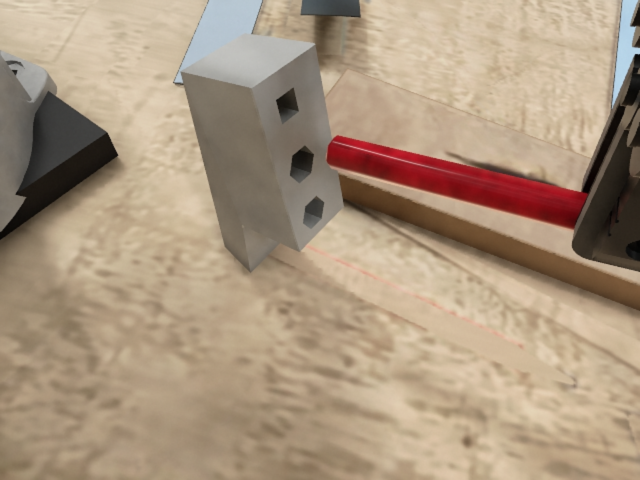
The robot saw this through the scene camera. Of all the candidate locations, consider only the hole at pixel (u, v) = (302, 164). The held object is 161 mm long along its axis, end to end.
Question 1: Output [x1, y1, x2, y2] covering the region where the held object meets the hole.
[240, 0, 450, 210]
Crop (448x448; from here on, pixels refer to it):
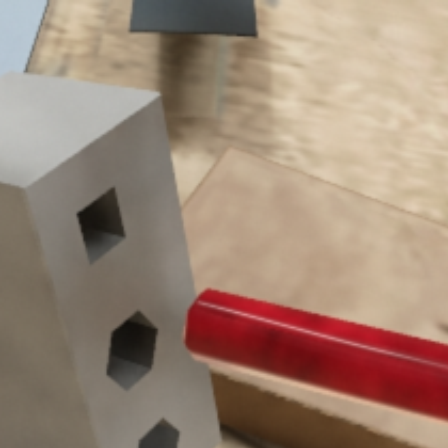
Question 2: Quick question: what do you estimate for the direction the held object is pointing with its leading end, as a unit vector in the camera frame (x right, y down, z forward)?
[-0.90, -0.29, 0.33]
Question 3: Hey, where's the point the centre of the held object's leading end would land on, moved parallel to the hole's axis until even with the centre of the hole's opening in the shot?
(127, 302)
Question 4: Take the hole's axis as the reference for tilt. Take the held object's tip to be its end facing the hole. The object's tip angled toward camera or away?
toward
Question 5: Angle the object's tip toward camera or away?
away
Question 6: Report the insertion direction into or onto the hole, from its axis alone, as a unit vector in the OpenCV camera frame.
[-0.78, -0.34, 0.53]
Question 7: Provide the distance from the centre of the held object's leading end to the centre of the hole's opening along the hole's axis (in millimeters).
12.0
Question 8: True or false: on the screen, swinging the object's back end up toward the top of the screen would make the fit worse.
True
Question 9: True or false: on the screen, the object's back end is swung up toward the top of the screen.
True
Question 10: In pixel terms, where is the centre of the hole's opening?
(132, 351)
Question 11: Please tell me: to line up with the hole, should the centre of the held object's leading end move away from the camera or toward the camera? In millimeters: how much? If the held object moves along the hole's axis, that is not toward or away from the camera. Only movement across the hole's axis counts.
4.4 mm away
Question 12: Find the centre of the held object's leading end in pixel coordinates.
(194, 323)
